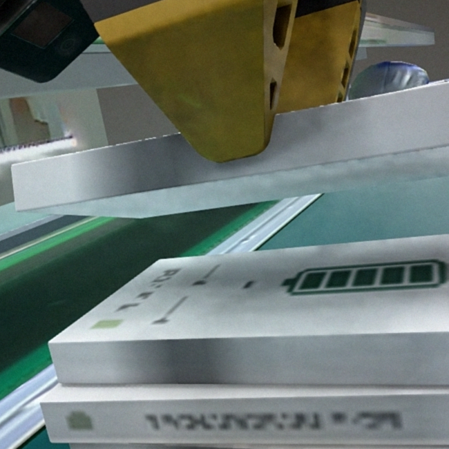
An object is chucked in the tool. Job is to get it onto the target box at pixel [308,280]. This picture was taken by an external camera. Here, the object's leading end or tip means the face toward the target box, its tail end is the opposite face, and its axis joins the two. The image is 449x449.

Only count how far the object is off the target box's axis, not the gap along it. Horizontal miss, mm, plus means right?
-2 mm
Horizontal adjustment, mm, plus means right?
2 mm
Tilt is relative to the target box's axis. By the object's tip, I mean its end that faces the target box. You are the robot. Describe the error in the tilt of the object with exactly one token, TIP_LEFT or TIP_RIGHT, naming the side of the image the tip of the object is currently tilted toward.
TIP_LEFT
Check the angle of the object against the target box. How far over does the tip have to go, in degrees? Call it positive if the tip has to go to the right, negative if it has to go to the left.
+2.4°
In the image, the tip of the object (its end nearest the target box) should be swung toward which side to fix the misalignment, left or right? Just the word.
right
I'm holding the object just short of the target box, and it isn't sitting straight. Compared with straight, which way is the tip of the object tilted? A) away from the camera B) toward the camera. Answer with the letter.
B
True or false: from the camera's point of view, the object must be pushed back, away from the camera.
False
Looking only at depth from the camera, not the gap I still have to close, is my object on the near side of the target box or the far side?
It's on the far side.
